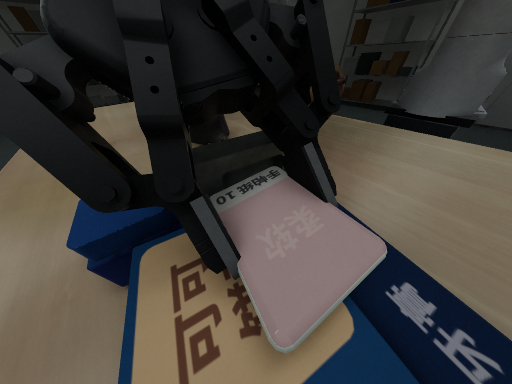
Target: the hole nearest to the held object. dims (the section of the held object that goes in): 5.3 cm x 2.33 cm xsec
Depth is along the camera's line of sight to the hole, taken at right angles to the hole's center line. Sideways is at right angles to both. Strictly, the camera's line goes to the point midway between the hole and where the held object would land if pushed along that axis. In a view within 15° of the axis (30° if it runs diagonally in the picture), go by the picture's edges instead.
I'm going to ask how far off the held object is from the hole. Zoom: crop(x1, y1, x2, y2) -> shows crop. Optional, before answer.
crop(100, 50, 390, 340)
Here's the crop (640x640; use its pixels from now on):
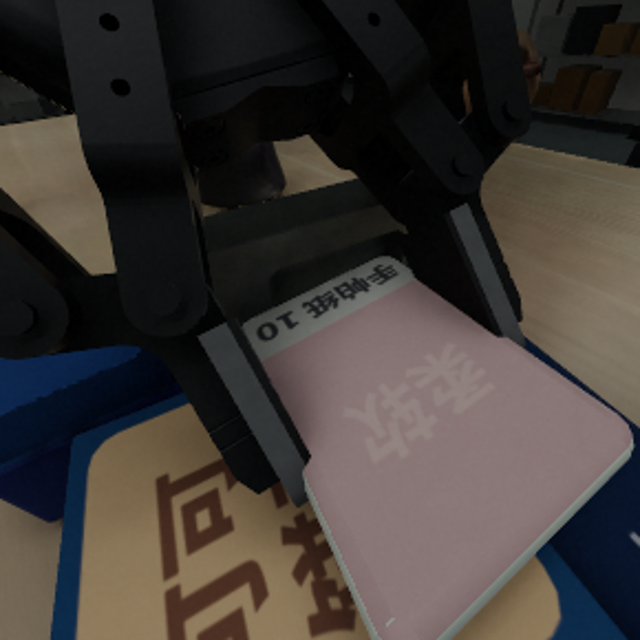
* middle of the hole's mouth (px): (343, 277)
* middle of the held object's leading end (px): (321, 308)
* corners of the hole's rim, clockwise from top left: (266, 273), (405, 226), (400, 280), (279, 329)
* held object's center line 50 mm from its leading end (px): (424, 438)
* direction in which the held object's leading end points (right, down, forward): [-0.50, -0.58, 0.64]
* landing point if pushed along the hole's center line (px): (303, 287)

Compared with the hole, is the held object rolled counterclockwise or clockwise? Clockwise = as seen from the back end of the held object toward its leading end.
counterclockwise

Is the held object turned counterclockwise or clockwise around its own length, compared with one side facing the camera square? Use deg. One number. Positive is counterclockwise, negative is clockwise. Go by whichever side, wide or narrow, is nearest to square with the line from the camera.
-16

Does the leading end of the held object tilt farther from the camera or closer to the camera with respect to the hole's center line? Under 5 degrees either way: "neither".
neither

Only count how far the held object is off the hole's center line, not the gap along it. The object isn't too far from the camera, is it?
No, it isn't.
